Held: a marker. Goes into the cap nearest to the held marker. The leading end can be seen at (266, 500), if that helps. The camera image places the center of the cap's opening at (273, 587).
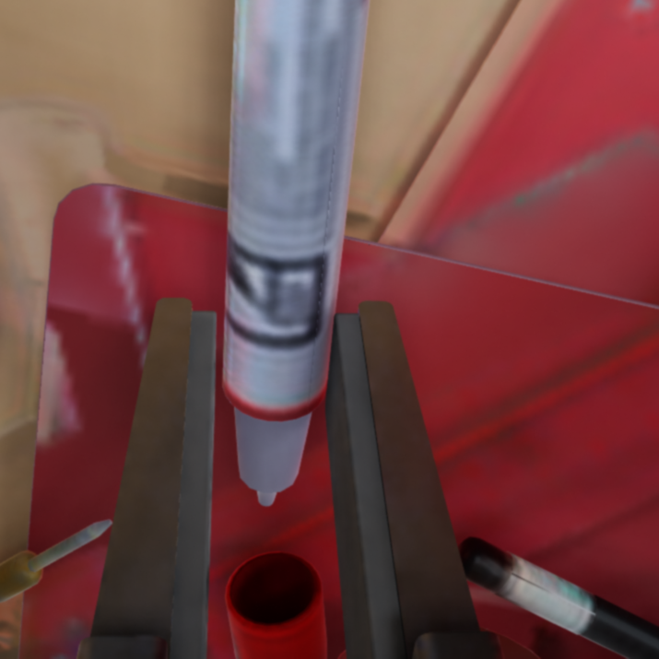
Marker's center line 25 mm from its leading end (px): (276, 380)
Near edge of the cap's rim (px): (277, 622)
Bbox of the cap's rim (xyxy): [232, 555, 314, 623]
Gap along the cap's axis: 22.9 mm
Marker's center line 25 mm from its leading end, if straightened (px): (251, 370)

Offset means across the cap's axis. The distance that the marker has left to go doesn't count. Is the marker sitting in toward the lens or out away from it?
in

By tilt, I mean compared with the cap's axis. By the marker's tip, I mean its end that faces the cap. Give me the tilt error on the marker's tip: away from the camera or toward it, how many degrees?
Away from the camera, 6°

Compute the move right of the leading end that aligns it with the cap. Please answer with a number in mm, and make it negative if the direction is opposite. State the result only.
-0.4

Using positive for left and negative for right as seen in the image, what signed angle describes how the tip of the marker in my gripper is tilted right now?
8°

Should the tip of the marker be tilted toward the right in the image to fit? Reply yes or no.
yes
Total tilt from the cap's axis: 9 degrees
